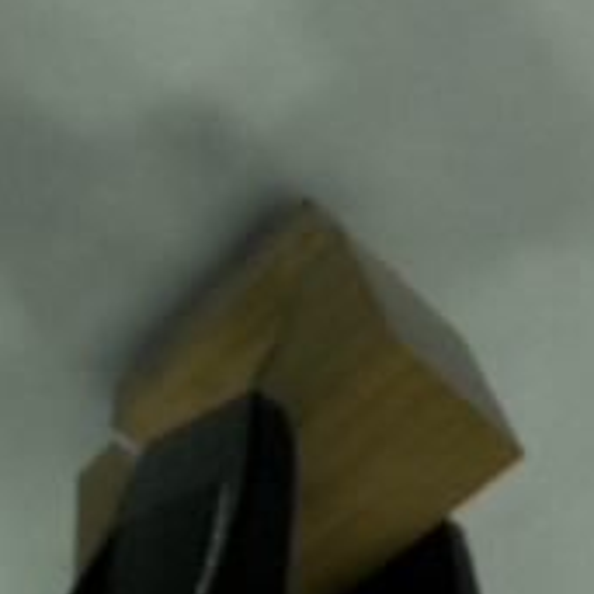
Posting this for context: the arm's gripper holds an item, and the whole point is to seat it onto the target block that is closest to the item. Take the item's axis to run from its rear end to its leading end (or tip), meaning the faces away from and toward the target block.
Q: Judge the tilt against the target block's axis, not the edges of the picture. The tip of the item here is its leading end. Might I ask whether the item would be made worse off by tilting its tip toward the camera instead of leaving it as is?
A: Yes
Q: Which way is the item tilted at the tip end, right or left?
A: Left
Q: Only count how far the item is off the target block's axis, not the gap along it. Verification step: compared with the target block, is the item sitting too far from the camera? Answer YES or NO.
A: NO
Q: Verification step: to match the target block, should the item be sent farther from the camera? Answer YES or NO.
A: YES
